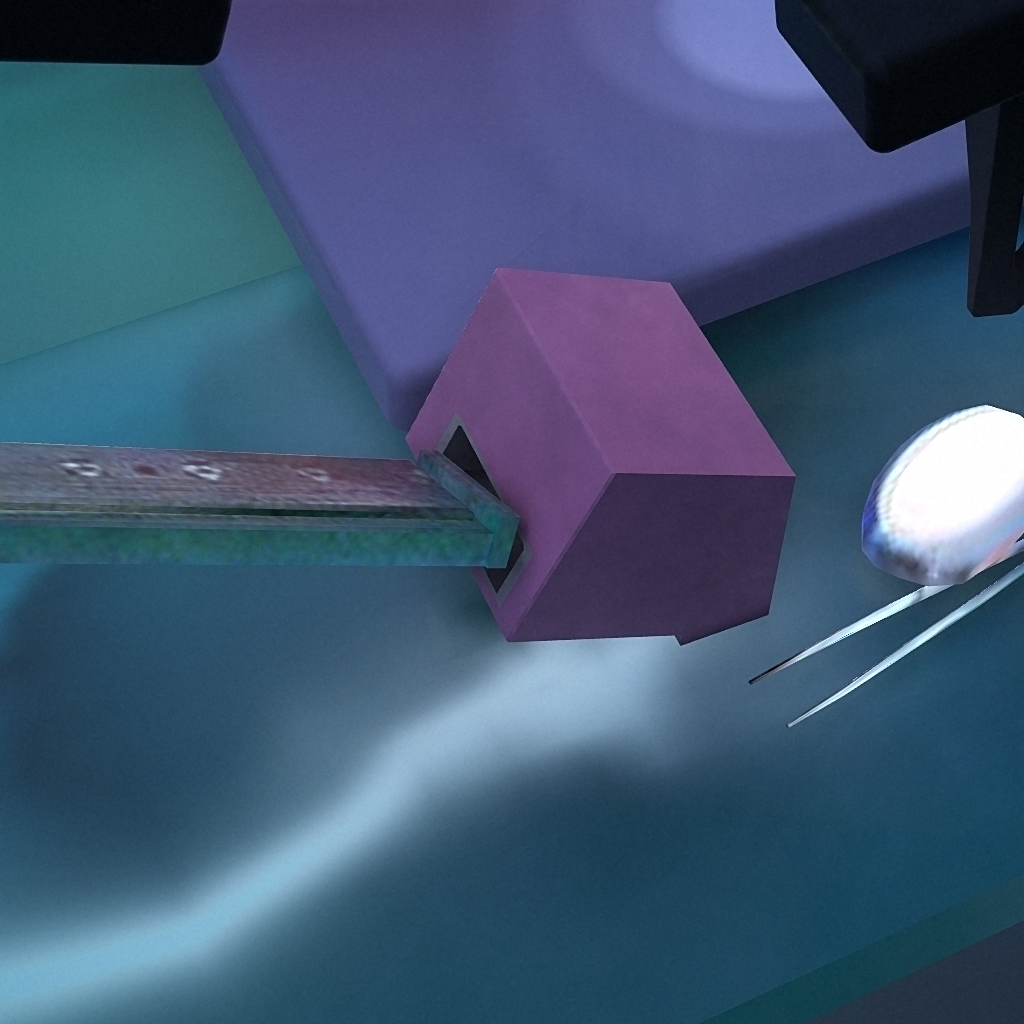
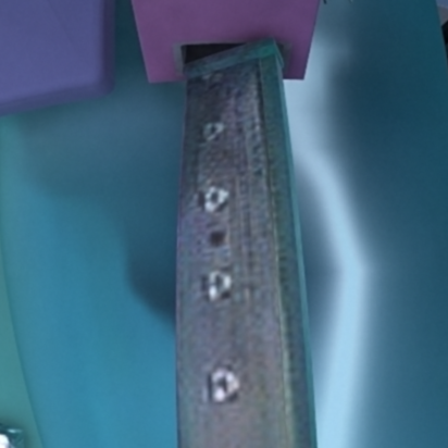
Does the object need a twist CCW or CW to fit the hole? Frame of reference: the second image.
It needs a 22° twist CW.
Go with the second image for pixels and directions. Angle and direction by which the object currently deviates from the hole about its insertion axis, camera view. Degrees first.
22° counterclockwise
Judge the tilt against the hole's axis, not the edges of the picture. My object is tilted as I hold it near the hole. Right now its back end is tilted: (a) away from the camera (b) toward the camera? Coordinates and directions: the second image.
b
